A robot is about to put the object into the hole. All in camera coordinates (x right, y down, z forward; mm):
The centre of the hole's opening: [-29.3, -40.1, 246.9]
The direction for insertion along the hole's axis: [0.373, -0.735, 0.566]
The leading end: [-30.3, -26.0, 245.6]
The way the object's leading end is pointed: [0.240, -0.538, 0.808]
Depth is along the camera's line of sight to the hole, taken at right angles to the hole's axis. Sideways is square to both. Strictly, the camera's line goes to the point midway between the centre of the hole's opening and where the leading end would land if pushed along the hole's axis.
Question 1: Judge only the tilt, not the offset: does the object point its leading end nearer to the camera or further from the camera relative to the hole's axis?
further
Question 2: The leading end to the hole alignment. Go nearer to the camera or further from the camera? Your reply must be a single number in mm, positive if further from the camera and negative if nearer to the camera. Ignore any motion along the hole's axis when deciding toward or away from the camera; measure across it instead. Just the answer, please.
-5.0
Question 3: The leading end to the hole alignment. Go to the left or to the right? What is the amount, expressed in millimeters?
left, 6.8 mm
